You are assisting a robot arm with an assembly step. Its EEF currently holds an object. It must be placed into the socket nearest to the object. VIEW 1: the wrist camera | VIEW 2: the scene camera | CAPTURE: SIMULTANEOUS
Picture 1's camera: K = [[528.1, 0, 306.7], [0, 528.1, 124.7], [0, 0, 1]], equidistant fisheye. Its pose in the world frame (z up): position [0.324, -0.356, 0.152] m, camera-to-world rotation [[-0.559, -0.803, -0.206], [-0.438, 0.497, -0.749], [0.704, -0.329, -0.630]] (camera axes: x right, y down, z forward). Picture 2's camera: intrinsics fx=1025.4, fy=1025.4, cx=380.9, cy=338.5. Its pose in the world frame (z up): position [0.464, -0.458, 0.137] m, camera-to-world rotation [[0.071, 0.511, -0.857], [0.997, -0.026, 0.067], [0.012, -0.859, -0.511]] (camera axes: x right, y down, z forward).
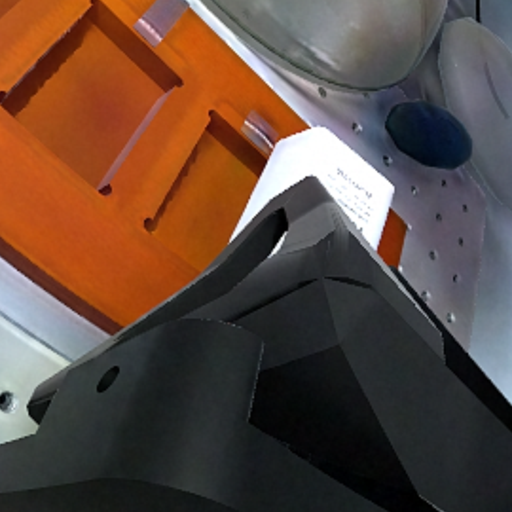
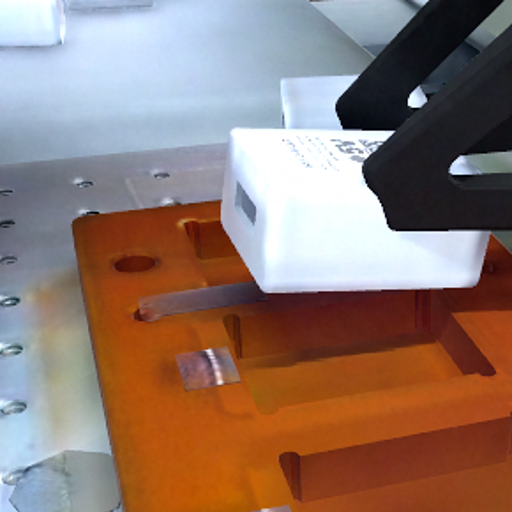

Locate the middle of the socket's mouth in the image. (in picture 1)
(226, 202)

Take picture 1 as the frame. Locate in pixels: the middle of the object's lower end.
(286, 235)

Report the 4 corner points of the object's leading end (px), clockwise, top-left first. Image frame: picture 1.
(274, 141), (347, 199), (298, 329), (209, 278)

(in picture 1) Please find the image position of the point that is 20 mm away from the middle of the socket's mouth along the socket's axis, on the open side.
(270, 185)

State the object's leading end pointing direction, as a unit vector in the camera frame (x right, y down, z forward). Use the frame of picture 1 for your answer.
[-0.62, 0.23, 0.75]

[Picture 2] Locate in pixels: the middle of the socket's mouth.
(353, 344)

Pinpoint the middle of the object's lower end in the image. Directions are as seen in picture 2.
(344, 257)

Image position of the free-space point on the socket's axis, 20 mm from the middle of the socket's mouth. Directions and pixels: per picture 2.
(353, 254)

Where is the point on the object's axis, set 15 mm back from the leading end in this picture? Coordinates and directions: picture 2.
(356, 190)

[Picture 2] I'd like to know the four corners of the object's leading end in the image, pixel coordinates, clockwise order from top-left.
(218, 223), (410, 223), (474, 291), (263, 298)

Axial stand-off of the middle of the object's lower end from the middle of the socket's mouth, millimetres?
11.3 mm

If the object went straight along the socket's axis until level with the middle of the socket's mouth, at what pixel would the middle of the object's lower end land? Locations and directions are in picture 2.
(344, 304)

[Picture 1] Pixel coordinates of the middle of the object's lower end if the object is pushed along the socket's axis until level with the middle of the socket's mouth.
(261, 242)

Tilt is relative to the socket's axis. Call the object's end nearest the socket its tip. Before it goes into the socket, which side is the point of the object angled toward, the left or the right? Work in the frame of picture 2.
It's angled toward the left.

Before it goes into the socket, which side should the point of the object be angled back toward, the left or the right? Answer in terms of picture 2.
It should be angled back toward the right.

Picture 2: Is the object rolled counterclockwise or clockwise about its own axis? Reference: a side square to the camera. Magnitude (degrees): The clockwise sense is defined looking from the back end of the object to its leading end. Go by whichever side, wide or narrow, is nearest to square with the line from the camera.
Counterclockwise, 25°

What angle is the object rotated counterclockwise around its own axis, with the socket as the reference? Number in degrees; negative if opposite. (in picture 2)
+4

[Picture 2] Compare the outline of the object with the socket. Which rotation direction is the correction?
Clockwise

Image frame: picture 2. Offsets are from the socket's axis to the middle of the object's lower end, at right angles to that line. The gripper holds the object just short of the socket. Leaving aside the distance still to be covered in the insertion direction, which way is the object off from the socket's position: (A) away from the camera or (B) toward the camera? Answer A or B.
A

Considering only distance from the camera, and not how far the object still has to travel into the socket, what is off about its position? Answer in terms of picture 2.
It is too far from the camera

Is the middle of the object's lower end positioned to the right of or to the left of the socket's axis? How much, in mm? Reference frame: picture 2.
Left, 1.9 mm

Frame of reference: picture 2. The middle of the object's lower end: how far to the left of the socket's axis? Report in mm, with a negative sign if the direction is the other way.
+1.9

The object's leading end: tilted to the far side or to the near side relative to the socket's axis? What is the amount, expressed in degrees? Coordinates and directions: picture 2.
Near side, 1°
